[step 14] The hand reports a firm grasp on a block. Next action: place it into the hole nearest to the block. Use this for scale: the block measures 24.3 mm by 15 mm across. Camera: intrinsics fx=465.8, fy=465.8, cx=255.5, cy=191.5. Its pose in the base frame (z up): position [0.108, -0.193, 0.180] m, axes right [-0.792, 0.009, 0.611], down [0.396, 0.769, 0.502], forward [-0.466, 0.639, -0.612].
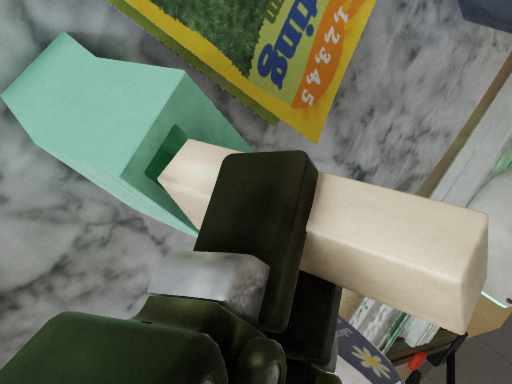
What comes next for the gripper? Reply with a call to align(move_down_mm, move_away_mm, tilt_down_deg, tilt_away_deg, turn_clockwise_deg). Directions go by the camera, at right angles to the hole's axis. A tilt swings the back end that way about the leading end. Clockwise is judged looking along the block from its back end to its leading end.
align(-3.2, 2.0, 1, -1, -10)

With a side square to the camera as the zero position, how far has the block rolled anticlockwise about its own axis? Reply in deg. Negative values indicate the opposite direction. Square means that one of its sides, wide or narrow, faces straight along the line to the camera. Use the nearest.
-26

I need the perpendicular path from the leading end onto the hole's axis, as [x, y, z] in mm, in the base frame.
[-3.5, -1.0, -1.0]

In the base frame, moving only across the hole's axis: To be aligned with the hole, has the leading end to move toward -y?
Yes

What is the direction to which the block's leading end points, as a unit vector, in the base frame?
[0.26, 0.18, -0.95]

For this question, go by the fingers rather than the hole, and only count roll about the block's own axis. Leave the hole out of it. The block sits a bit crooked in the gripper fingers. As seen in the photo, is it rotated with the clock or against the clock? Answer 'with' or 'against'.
with

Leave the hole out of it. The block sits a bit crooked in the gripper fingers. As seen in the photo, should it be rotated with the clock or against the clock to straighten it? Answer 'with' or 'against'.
against

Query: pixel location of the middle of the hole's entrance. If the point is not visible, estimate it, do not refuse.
(185, 171)

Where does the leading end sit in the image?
(192, 185)

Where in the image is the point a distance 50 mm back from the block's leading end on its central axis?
(349, 237)

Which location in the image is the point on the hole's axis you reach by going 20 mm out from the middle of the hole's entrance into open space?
(235, 187)

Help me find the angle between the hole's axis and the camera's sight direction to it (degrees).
45 degrees

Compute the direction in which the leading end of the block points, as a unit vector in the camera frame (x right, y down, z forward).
[-0.78, -0.24, 0.58]

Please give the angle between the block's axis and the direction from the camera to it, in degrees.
47 degrees

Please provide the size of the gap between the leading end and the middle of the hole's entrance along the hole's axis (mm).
6 mm

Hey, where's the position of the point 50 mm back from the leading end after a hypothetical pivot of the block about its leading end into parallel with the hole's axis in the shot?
(346, 240)

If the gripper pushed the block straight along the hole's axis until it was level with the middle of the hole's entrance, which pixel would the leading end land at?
(177, 179)
